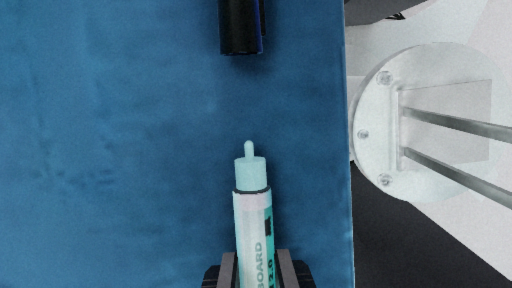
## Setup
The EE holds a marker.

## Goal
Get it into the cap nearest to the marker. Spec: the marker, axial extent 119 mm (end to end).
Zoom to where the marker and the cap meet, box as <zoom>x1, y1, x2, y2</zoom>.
<zoom>100, 18, 370, 288</zoom>
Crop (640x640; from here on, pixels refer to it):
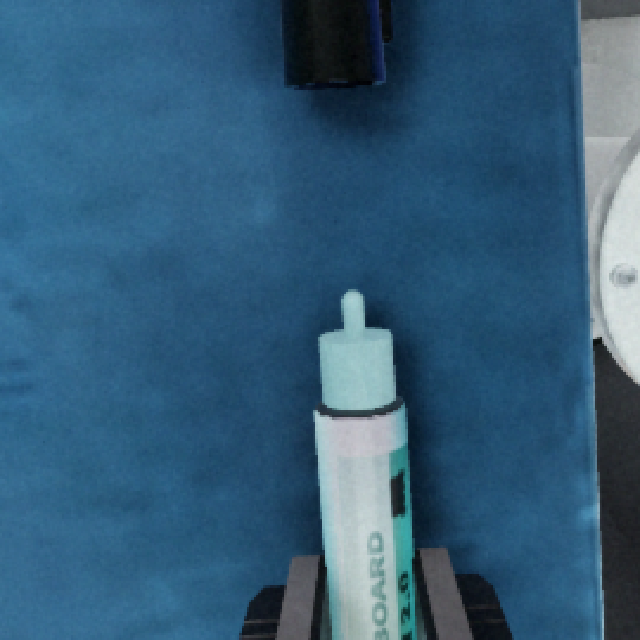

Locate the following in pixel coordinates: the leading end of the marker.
(352, 290)

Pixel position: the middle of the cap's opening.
(335, 85)

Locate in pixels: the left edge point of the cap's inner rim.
(291, 88)

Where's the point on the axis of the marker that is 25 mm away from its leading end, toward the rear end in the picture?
(361, 431)

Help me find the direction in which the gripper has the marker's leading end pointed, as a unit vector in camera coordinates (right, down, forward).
[-0.06, -0.99, -0.15]

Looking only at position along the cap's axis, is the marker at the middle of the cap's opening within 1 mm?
no

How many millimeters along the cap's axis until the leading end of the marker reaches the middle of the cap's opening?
33.5 mm

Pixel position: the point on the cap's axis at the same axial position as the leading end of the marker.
(350, 290)

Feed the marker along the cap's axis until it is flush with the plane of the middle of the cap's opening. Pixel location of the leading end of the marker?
(337, 85)

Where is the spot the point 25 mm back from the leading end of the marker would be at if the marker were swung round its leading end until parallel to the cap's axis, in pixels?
(362, 428)

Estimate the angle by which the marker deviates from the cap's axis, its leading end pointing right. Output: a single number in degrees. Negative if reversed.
0

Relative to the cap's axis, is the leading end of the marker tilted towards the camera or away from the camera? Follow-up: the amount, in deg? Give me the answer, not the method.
4° away

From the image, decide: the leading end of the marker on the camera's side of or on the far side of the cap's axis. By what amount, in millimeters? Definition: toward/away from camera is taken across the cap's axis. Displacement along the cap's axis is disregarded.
Can't tell exactly from this view: somewhere between 7.0 mm to the camera's side and 16.0 mm to the far side. I'd look again from closer, or from another side.
